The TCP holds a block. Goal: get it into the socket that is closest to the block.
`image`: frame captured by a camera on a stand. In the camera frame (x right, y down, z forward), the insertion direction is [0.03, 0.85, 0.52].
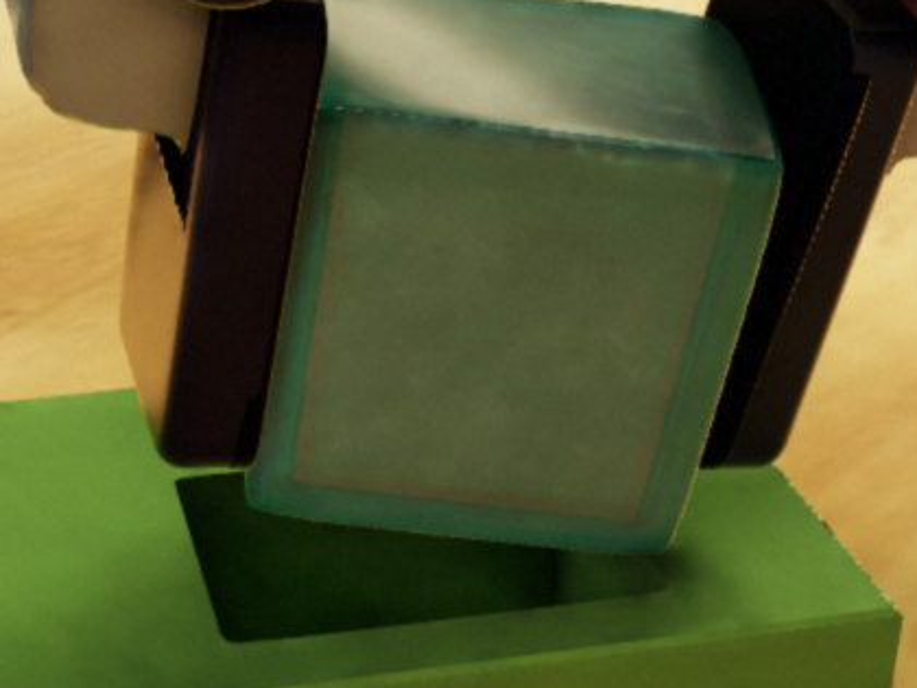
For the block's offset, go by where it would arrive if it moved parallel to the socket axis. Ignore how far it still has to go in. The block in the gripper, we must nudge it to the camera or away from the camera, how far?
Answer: To the camera, 2 mm.
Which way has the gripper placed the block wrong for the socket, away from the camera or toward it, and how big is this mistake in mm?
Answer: Away from the camera, 2 mm.
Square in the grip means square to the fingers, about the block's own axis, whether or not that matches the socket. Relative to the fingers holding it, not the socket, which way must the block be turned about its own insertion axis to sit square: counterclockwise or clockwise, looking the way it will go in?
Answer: Counterclockwise
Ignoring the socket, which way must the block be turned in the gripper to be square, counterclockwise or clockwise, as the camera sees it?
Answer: It must be turned counterclockwise in the gripper.
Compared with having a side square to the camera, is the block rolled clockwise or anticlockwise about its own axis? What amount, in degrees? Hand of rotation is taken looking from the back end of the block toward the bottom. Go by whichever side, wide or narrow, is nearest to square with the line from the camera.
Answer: Anticlockwise, 11.3°
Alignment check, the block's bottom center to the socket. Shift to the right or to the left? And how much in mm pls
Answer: Left, 3 mm
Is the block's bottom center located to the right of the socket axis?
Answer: Yes
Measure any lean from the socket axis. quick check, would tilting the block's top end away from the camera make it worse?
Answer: no
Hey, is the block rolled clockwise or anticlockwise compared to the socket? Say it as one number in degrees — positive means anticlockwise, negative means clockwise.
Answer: -10.4
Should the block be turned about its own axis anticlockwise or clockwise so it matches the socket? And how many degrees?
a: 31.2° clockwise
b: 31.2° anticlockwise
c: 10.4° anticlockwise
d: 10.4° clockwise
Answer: c
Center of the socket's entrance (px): (408, 532)
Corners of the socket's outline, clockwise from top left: (170, 478), (564, 432), (672, 591), (225, 648)
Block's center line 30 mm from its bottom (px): (519, 108)
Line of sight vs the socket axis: 59.2°
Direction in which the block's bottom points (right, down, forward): [-0.12, 0.78, 0.62]
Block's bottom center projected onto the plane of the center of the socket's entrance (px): (442, 519)
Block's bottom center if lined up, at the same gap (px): (409, 459)
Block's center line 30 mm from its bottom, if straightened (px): (453, 85)
